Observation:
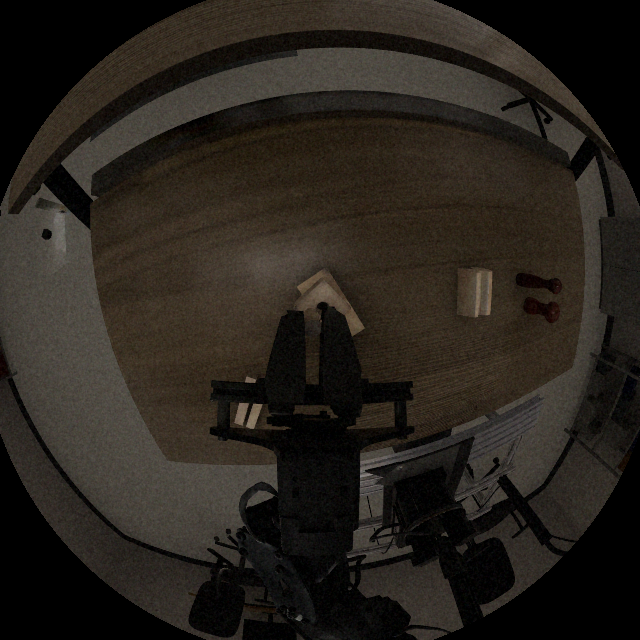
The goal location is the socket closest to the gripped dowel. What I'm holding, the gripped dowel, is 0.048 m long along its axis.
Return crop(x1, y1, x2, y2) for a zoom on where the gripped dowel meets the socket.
crop(260, 260, 360, 360)
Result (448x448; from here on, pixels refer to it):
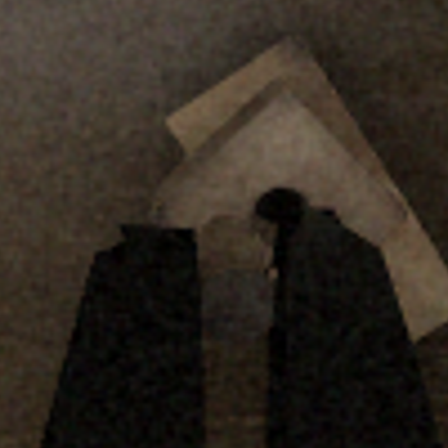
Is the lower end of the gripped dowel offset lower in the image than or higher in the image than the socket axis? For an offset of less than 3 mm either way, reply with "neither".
Lower
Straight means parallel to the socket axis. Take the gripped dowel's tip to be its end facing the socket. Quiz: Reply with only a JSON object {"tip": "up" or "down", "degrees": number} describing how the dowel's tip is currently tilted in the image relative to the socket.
{"tip": "down", "degrees": 4}
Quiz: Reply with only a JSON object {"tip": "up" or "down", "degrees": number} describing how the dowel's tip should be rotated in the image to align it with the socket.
{"tip": "up", "degrees": 4}
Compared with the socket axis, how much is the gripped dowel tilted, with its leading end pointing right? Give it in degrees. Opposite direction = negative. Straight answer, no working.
-1
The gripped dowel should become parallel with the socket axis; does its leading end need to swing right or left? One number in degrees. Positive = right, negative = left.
1
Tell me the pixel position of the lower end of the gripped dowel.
(226, 243)
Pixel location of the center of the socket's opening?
(282, 217)
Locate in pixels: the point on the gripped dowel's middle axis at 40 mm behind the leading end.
(234, 293)
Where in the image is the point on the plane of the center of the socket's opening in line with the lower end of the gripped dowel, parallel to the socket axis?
(226, 242)
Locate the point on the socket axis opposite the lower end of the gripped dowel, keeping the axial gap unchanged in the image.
(282, 218)
